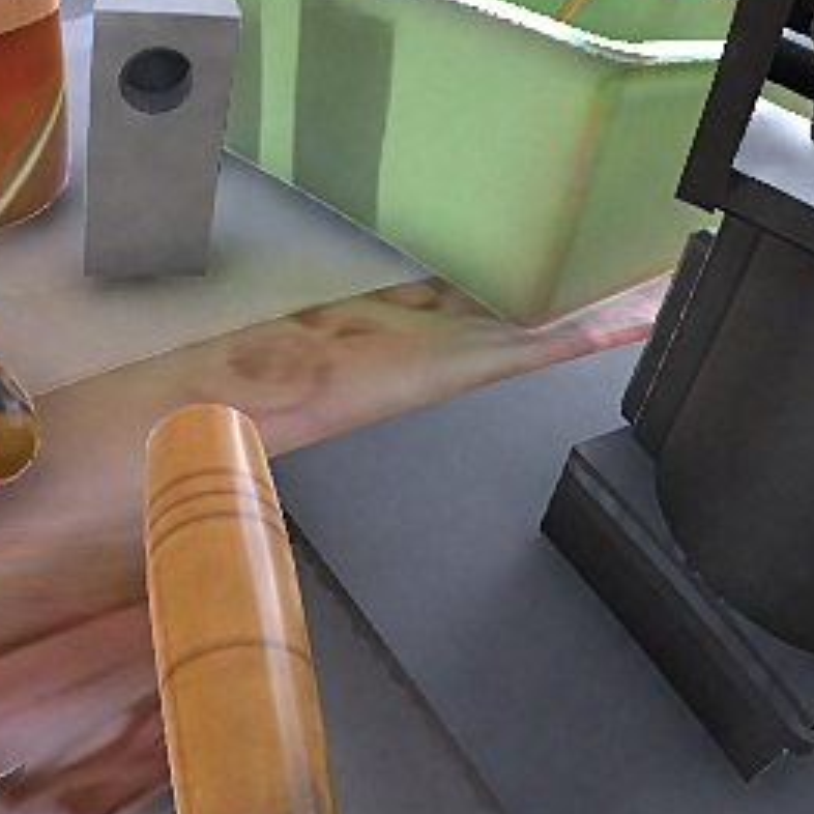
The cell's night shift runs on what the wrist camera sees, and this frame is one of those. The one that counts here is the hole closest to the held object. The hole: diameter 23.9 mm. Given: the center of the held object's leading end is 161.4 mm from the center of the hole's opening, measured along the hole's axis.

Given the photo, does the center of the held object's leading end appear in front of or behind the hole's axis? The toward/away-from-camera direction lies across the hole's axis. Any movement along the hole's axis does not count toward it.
Behind
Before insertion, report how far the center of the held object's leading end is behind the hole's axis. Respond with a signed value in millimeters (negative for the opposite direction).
14.2
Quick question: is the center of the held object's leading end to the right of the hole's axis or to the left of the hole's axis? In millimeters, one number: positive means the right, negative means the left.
0.6
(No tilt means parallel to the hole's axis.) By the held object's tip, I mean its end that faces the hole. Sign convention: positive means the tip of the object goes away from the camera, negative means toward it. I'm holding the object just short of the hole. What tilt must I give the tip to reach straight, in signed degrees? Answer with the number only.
-2
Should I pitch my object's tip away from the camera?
No.
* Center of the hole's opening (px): (156, 81)
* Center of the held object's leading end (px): (202, 447)
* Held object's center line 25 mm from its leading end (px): (217, 548)
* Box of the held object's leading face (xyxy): [145, 403, 259, 487]
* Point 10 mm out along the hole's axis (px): (157, 90)
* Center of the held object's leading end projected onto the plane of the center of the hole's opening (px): (162, 119)
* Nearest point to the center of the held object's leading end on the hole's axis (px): (191, 389)
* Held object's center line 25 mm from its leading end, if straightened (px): (216, 551)
